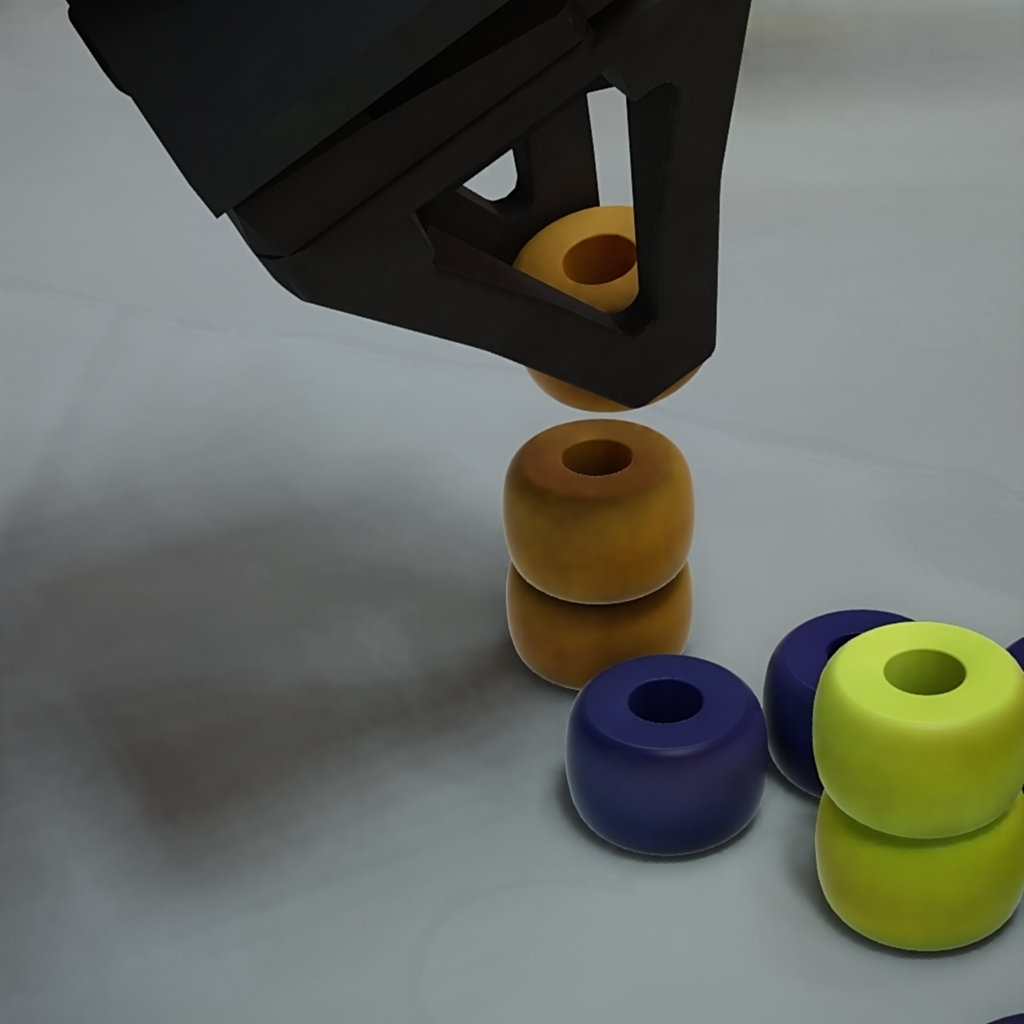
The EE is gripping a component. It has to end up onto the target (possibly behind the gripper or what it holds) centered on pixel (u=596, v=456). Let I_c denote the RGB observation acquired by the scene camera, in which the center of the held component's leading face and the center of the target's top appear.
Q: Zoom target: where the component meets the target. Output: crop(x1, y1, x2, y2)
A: crop(350, 130, 860, 640)
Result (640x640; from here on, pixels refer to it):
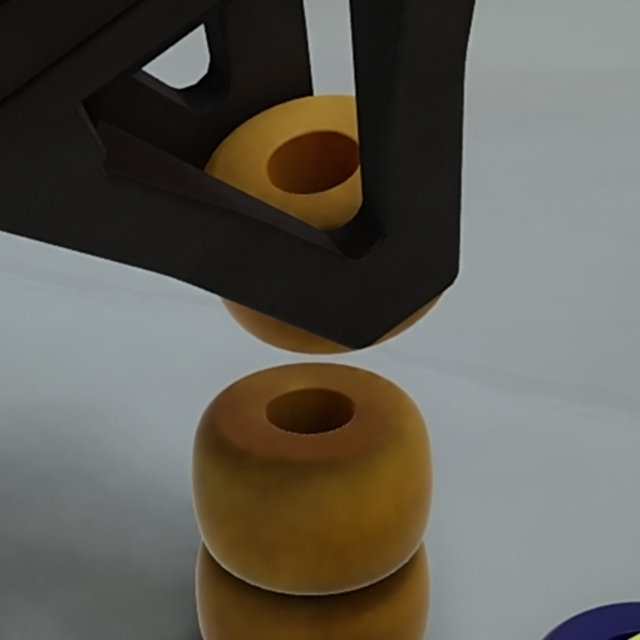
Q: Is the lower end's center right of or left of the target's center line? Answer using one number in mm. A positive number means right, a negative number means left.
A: +4.1
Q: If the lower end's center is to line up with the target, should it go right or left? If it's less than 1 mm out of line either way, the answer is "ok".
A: Left
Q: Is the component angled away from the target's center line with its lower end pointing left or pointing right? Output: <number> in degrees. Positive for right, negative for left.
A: +9
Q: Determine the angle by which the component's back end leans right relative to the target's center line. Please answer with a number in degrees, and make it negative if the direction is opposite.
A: -9
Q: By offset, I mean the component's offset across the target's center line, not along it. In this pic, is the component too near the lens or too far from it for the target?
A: Too near
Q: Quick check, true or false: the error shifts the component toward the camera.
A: True
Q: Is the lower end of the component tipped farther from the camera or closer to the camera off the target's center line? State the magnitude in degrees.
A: Farther, 13°
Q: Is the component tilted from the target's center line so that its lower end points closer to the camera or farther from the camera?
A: Farther
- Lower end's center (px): (341,284)
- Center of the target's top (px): (309,409)
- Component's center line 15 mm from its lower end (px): (318,185)
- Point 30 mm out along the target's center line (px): (302,181)
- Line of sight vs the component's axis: 49°
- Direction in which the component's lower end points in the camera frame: [0.20, 0.70, 0.69]
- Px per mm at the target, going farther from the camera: 4.3
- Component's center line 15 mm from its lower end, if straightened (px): (338,166)
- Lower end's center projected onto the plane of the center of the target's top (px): (345,425)
